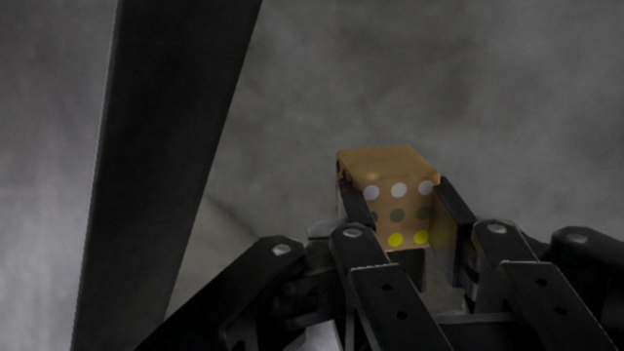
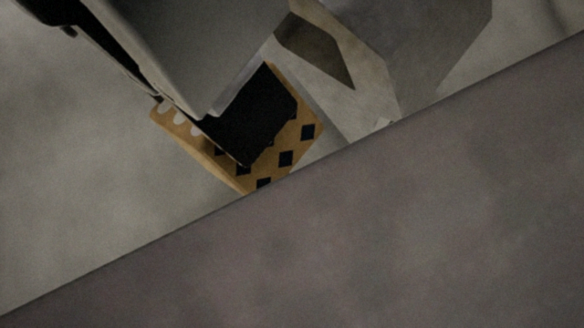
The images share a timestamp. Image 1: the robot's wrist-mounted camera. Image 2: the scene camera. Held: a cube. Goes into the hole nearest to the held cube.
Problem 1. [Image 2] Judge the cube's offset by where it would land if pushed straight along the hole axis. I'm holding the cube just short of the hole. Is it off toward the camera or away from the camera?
It's off toward the camera.

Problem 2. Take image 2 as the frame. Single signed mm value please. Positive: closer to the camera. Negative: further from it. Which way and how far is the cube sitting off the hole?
2.9
